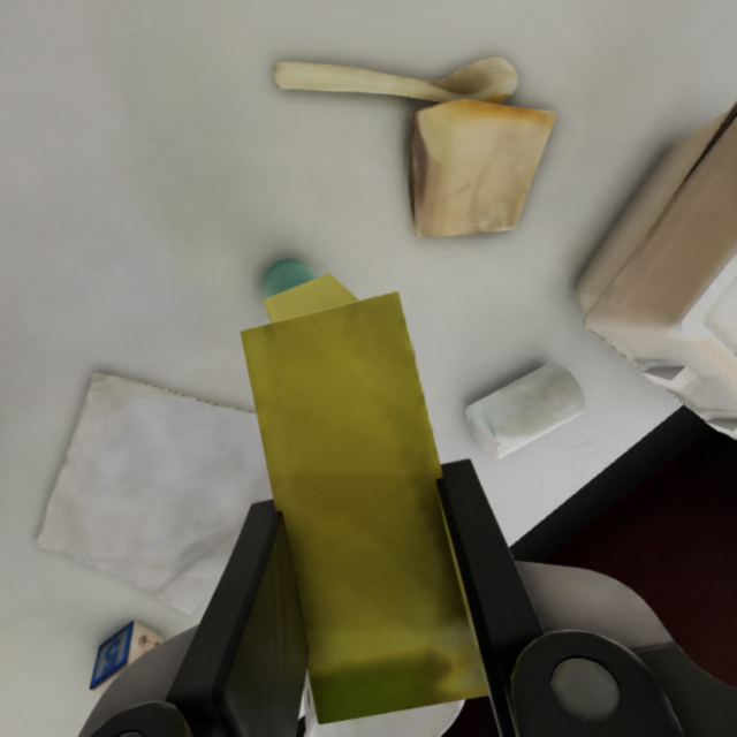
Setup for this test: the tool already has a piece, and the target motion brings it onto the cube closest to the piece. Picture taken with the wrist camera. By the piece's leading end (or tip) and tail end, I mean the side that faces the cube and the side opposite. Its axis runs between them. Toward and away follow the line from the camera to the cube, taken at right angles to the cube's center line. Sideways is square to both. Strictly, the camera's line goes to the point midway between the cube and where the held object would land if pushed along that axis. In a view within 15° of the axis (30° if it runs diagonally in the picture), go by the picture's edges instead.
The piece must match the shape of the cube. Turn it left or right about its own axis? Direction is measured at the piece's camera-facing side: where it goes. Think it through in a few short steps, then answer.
Across its leading end, its midline runs from (291, 470) to (432, 439)
Matched to the cube, that would run from (292, 473) to (432, 436)
So it's rolled about 2° right
=> Left
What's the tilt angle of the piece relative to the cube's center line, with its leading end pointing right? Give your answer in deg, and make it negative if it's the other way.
14
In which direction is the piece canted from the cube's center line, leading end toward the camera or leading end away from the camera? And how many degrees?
13° away
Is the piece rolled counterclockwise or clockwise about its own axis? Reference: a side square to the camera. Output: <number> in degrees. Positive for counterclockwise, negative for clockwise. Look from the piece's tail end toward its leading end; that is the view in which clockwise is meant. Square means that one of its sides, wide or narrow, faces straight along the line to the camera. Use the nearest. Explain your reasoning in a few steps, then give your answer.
Across its leading end, its midline runs from (291, 470) to (432, 439)
Square to the camera, that would run from (287, 452) to (434, 457)
So it's rolled about 16° counterclockwise
=> 16
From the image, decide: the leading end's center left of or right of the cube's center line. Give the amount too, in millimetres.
6.5 mm left
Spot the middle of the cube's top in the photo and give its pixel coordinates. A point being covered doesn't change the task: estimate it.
(370, 410)
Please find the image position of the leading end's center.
(361, 455)
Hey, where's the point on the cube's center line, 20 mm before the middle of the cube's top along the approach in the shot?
(401, 458)
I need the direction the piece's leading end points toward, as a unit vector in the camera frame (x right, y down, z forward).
[0.00, -0.33, 0.94]
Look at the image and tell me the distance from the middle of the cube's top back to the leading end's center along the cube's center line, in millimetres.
16.3
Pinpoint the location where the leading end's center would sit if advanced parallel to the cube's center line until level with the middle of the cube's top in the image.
(340, 415)
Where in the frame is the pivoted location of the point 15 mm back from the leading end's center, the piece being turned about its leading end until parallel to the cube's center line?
(386, 504)
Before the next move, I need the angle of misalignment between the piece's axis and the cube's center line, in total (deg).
19
